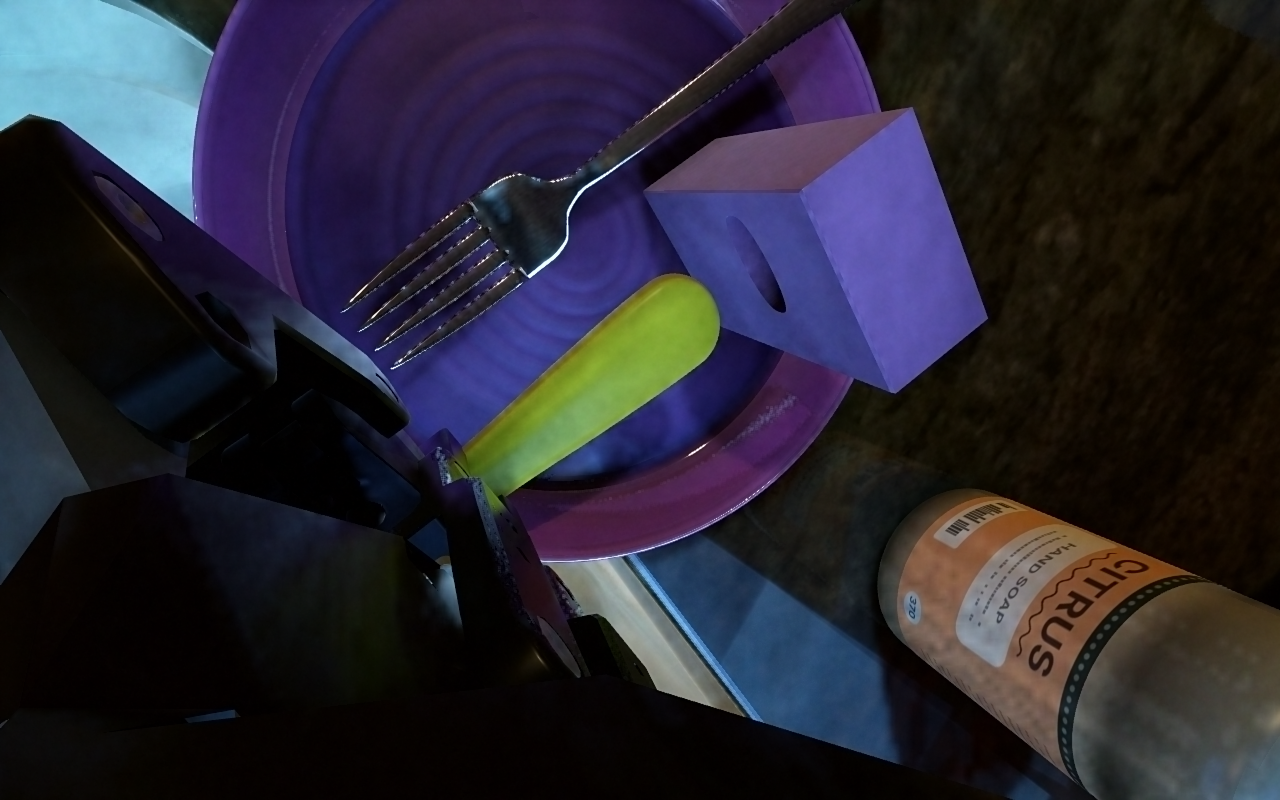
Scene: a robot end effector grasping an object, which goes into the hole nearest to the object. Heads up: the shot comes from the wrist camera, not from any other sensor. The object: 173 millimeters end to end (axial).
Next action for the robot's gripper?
Move the object 1.8 mm farther from the camera. Then guide it straight in.
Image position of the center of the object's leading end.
(711,295)
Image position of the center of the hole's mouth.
(756,265)
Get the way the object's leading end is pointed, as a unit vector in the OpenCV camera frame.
[0.78, -0.61, 0.11]
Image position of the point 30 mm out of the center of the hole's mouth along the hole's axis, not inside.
(656,341)
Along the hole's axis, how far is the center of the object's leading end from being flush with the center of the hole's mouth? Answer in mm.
13.7 mm
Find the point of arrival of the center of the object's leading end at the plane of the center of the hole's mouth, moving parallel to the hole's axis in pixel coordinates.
(756,261)
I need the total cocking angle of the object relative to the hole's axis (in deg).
0.7
